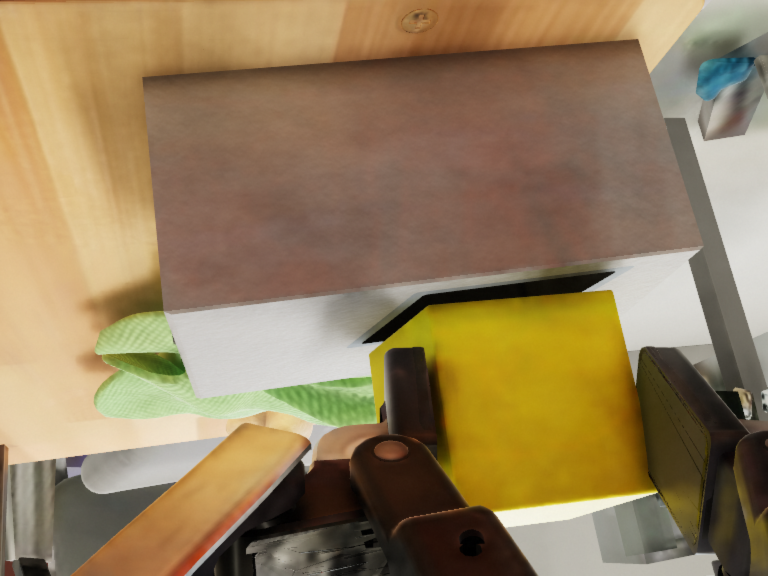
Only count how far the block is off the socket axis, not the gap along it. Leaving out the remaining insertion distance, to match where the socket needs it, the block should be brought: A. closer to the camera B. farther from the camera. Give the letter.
A

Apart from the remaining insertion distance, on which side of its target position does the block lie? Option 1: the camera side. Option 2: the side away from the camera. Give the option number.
2

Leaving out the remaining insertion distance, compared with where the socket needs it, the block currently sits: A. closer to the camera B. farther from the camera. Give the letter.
B

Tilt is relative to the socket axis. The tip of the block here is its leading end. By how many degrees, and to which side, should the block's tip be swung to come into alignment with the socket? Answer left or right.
1.5 degrees, left

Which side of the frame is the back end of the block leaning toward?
Left

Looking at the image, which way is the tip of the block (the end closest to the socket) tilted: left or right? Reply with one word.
right

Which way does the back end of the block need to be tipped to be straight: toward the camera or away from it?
The back end needs to be tipped away from the camera.

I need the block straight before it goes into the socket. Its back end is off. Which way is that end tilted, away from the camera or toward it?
Toward the camera.

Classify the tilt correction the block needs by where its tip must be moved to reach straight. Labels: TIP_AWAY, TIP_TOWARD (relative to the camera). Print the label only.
TIP_TOWARD
